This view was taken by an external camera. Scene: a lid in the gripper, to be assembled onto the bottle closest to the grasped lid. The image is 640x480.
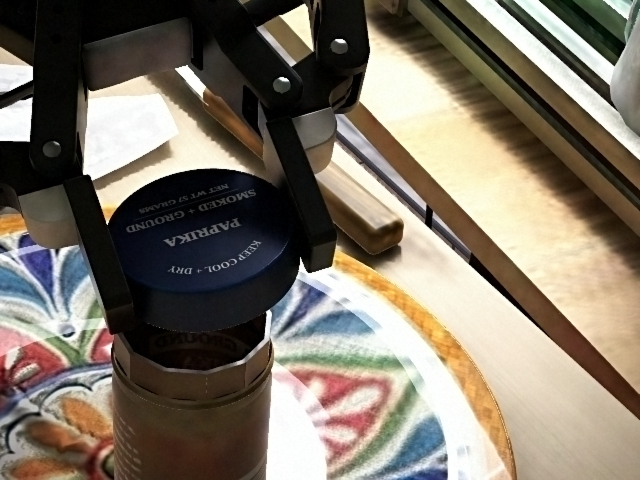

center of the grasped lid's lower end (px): (205, 265)
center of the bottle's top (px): (193, 319)
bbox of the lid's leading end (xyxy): [111, 203, 300, 332]
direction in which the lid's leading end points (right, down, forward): [0.07, 0.75, 0.66]
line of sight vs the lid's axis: 48.1°
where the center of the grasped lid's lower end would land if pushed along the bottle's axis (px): (203, 337)
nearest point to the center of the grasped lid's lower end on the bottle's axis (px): (195, 248)
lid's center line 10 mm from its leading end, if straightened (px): (206, 235)
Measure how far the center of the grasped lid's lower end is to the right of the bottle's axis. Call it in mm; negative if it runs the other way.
3
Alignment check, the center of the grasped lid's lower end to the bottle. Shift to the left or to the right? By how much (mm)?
left, 3 mm
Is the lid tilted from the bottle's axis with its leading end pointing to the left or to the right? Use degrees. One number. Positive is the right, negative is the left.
8.3
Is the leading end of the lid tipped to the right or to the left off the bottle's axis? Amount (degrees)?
right, 8.3°
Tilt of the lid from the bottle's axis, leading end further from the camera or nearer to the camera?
further
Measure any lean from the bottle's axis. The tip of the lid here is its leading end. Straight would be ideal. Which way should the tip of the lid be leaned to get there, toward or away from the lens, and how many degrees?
Toward the lens, 3.0°
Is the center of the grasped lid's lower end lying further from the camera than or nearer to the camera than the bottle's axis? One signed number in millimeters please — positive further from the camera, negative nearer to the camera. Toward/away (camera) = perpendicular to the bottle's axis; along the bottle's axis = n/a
-7
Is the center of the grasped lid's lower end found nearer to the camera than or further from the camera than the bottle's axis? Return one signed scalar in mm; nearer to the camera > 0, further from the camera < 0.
7
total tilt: 8.8°
